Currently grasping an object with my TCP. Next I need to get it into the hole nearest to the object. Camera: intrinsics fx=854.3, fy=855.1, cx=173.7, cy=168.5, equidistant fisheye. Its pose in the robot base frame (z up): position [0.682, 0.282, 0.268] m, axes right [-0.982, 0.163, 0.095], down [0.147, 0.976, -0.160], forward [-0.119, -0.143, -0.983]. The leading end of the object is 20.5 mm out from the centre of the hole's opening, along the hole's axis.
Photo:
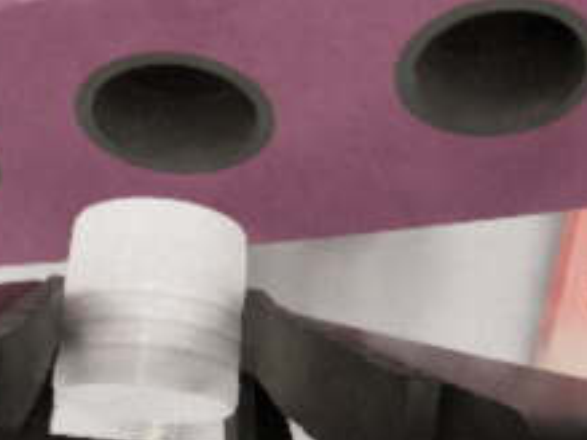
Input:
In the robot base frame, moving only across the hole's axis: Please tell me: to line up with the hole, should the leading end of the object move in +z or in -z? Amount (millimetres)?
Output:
0.7 mm +z
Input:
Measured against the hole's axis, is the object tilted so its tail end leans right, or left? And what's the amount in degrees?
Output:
1° right
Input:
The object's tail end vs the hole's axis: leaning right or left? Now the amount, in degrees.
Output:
1° right
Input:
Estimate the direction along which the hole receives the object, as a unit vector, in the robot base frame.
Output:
[-0.28, -0.88, -0.39]
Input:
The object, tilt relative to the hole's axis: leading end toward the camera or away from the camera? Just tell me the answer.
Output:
Toward
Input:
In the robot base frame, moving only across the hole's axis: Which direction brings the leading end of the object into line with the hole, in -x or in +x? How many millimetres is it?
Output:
0.2 mm -x
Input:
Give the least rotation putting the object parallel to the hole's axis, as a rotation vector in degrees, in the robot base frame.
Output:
[6, -1, -1]
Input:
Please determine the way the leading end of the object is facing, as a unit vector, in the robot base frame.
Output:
[-0.27, -0.92, -0.30]
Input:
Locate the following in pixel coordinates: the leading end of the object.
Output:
[160, 234]
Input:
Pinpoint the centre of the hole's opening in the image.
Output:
[174, 118]
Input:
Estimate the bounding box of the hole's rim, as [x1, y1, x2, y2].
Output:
[91, 64, 258, 165]
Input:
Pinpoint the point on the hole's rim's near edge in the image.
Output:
[180, 64]
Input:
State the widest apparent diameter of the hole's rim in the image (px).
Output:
168
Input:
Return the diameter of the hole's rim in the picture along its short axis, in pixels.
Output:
100
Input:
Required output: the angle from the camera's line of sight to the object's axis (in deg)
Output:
67
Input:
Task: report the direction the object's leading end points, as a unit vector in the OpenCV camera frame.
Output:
[0.08, -0.88, 0.46]
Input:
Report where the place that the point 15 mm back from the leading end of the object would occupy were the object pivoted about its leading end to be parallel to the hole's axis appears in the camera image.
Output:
[149, 330]
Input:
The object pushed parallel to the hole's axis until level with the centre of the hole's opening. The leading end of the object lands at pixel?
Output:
[173, 121]
